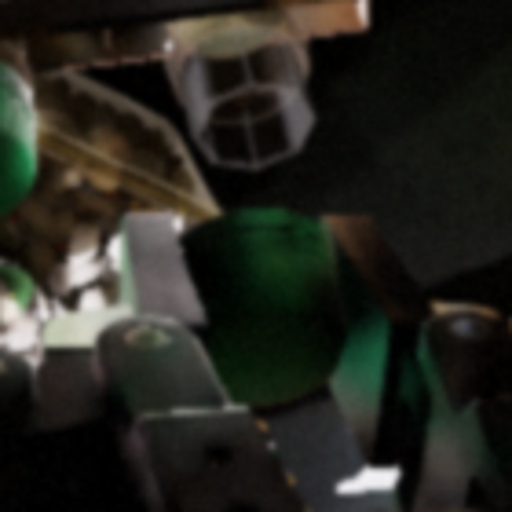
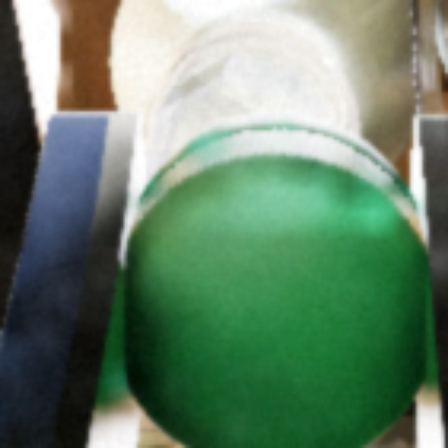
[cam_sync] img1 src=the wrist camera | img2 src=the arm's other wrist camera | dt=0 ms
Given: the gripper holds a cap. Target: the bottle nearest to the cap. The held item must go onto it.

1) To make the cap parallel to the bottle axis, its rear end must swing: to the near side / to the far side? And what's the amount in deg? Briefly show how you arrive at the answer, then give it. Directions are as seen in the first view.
If it were straight, the cap would be seen about 53° from end-on
It's seen about 53° from end-on
Its rear end leans 53 - 53 = 0°
So: 0°

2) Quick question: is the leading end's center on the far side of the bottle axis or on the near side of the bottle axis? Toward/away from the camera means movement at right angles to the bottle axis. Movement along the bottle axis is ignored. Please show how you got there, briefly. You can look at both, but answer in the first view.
The first view: leading end at (248, 262), bottle at (252, 127)
The second view: leading end at (278, 253), bottle at (241, 170)
Let g be the gap along the axis, d the offset away from the first view's camera, and s the offset to the right in the first view
s ≈ -4.9 mm
In the first view it looks 19.2 mm out along the axis: 0.72 g + 0.69 d + 0.01 s = 19.2
In the second view it looks 6.1 mm out along the axis: 0.25 g - 0.83 d + 0.5 s = 6.1
Solving: g = 28.4 mm, d = -1.7 mm
So: Near side

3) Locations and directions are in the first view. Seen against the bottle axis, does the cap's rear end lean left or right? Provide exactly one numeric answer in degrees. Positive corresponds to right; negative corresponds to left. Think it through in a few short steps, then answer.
Leading end at (248, 262)
10 mm back along its center line: (256, 317)
If it were straight, that would be at (258, 317)
The difference has a component of 2.0 px left
At about 7.03 px/mm, that's 2.0 / 7.03 = 0.3 mm
Its rear end leans asin(0.3 / 10) = 2° that way, so its leading end points right
So: -2

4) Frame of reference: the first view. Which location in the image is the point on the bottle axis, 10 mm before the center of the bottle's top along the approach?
(262, 172)

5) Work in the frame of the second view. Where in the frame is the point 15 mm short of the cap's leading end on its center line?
(274, 310)

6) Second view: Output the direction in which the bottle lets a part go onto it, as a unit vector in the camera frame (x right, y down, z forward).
[0.02, -0.16, 0.99]

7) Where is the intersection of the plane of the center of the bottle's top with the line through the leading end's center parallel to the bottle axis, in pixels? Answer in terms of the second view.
(290, 173)

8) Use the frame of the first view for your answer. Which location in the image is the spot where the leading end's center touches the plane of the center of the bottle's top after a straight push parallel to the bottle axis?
(222, 126)
